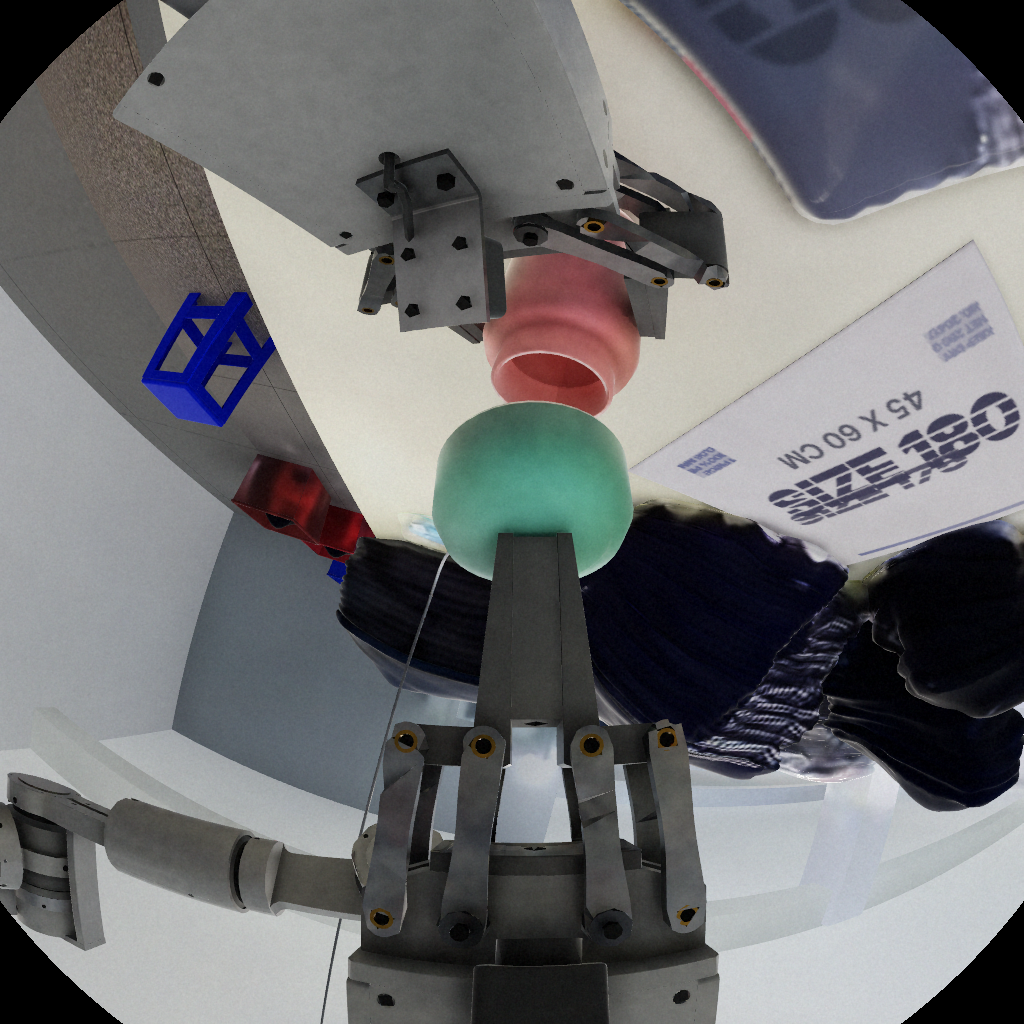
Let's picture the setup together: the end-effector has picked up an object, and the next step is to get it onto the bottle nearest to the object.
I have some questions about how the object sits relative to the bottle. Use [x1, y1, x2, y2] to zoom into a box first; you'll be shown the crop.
[370, 230, 710, 570]
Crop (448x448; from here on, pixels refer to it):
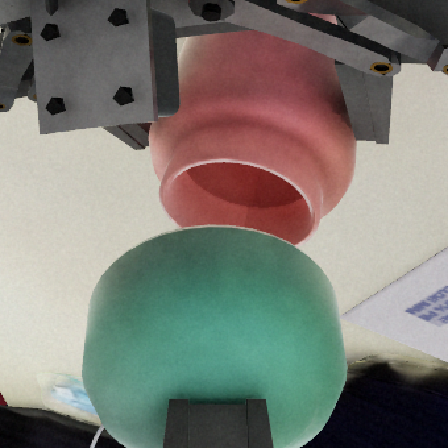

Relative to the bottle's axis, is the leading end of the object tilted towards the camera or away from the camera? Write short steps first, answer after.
If it were straight, the object would be seen about 64° from end-on
It's seen about 46° from end-on
Its rear end leans 64 - 46 = 18° towards the camera, so its leading end points away from the camera
So: away

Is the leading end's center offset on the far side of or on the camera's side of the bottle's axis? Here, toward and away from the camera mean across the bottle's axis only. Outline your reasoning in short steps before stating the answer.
Leading end at (213, 317), bottle at (238, 211)
Gap along the axis ≈ 47.1 mm
Pushed straight on, it lands at (241, 195)
Its miss has a component of 15.5 px towards the camera
Scale that way ≈ 1.75 px/mm
Offset = 15.5 / 1.75 = 8.9 mm
So: camera's side

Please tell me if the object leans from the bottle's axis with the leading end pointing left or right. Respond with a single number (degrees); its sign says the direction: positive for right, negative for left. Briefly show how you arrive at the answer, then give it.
Leading end at (213, 317)
30 mm back along its center line: (214, 398)
If it were straight, that would be at (191, 411)
The difference has a component of 19.4 px right
At about 3.66 px/mm, that's 19.4 / 3.66 = 5.3 mm
Its rear end leans asin(5.3 / 30) = 10° that way, so its leading end points left
So: -10

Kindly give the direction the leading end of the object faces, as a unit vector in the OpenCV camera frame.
[0.02, -0.78, 0.63]

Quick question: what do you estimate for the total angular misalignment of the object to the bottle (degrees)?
21
